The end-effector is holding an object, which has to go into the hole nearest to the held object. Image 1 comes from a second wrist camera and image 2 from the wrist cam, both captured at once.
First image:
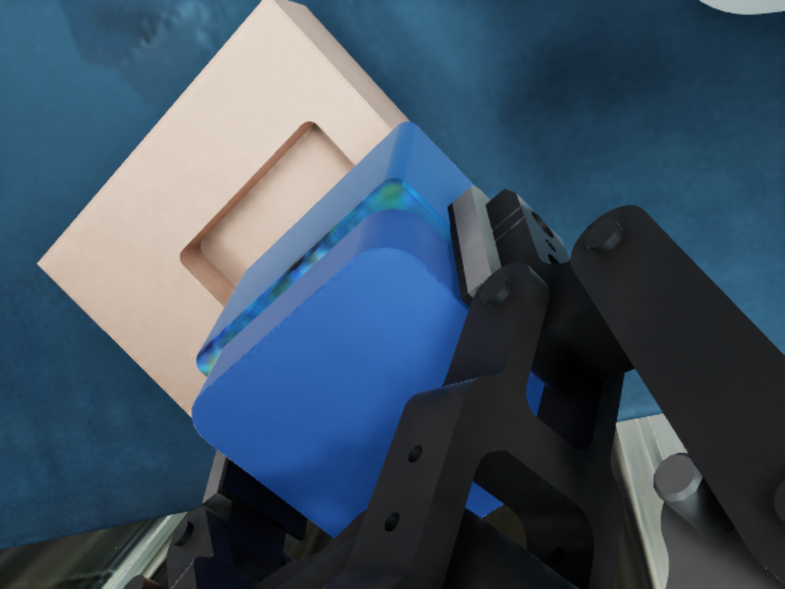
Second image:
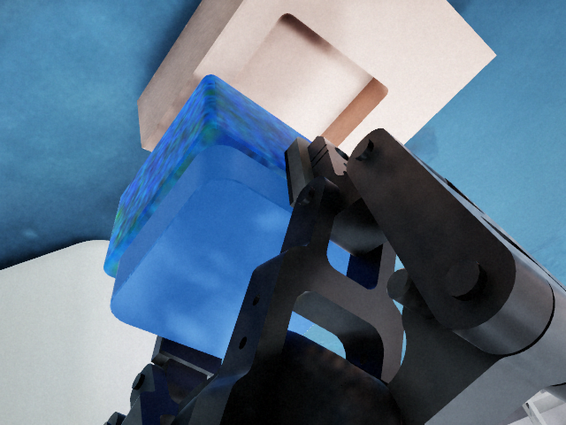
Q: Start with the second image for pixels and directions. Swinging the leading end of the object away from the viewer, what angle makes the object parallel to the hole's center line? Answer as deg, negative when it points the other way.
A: -12

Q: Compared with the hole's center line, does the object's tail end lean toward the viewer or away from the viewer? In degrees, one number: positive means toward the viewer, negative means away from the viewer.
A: 12

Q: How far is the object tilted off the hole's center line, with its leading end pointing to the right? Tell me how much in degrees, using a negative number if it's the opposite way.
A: 4
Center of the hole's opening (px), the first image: [311, 266]
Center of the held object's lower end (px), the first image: [404, 284]
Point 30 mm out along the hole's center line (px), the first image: [281, 293]
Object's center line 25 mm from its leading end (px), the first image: [398, 333]
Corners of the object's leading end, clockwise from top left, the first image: [238, 277], [407, 115], [576, 291], [402, 419]
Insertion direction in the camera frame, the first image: [0.18, -0.29, 0.94]
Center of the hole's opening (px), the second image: [293, 113]
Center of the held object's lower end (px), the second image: [231, 181]
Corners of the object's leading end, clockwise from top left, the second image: [208, 69], [342, 162], [248, 264], [117, 200]
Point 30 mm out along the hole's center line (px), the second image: [314, 155]
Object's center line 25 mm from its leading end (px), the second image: [235, 218]
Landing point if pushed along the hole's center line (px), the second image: [219, 138]
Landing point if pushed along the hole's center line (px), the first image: [419, 258]

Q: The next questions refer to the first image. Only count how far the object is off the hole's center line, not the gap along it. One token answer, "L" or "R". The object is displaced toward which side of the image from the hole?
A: R

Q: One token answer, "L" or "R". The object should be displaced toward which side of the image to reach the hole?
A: L
